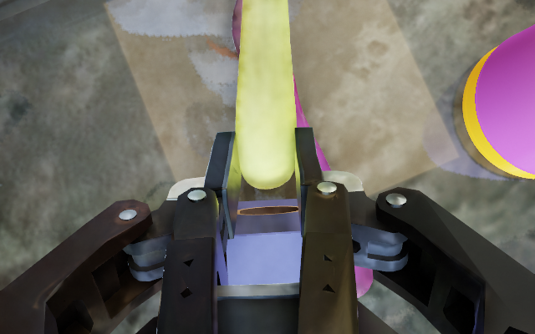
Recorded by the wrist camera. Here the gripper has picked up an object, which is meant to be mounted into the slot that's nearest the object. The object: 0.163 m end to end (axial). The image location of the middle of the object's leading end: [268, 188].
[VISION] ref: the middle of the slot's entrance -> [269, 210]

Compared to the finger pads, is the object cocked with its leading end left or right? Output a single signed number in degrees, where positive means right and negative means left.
-1
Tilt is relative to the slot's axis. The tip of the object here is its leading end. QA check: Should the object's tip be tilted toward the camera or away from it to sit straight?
The tip should be tilted 8° toward the camera.
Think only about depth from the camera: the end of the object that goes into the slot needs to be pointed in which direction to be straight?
Toward the camera
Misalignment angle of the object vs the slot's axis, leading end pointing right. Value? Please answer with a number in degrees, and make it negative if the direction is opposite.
1
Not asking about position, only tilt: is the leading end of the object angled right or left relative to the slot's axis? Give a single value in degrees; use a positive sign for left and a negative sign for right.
-1
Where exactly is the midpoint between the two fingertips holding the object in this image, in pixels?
[266, 152]
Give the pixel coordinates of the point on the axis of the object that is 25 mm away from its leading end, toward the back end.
[266, 132]
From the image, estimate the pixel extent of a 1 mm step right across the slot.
2.5
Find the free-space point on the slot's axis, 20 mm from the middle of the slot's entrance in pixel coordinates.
[268, 165]
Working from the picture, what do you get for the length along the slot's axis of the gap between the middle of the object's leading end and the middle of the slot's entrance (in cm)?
1.05
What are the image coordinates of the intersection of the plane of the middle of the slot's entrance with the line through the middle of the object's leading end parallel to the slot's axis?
[268, 211]
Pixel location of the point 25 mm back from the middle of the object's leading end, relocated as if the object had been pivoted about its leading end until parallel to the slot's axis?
[266, 128]
